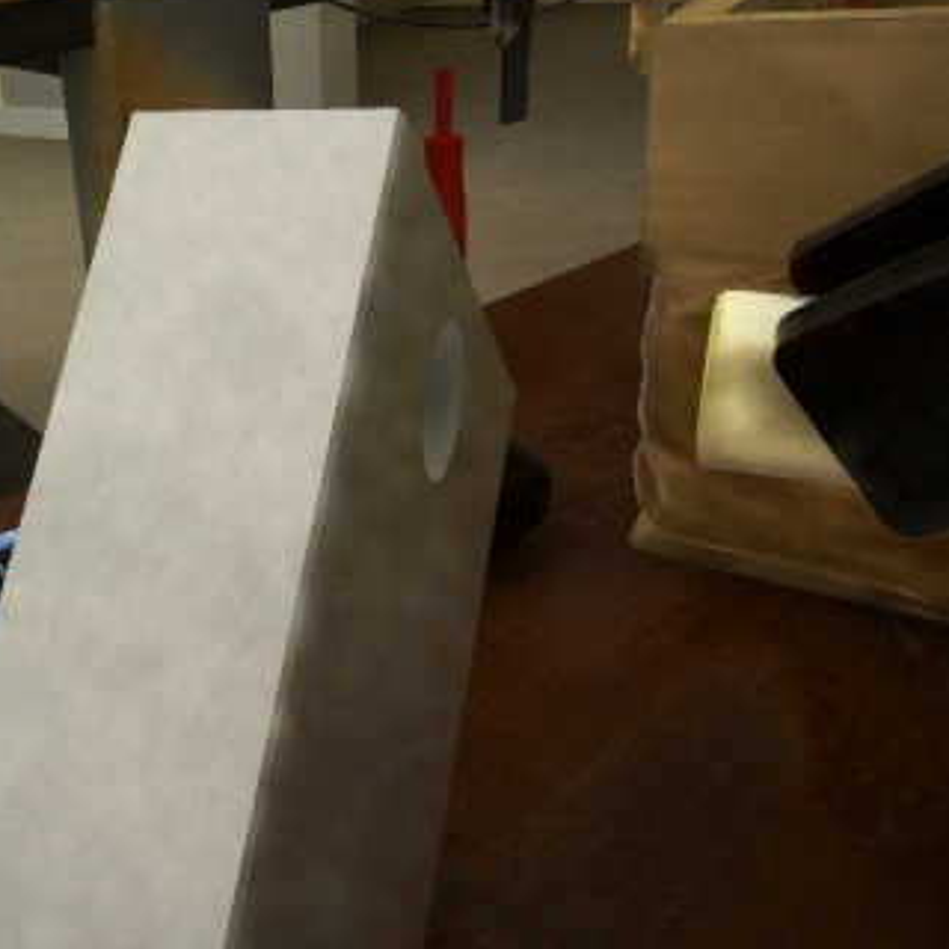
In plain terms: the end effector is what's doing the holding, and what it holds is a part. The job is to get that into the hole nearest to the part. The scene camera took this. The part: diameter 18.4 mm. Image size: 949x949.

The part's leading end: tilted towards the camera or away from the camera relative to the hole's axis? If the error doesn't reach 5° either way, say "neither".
neither

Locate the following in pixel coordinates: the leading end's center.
[704, 377]

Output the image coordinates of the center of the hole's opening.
[444, 401]

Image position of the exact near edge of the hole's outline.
[424, 400]

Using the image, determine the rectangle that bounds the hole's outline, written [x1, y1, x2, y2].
[422, 320, 463, 481]

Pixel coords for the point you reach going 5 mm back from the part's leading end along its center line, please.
[758, 383]

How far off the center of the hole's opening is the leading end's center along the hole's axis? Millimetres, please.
27.3 mm

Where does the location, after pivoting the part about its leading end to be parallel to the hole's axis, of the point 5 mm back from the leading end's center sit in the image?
[758, 382]

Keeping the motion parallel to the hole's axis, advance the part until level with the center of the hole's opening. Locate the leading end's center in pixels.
[441, 354]

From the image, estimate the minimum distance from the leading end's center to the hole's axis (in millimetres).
6.7
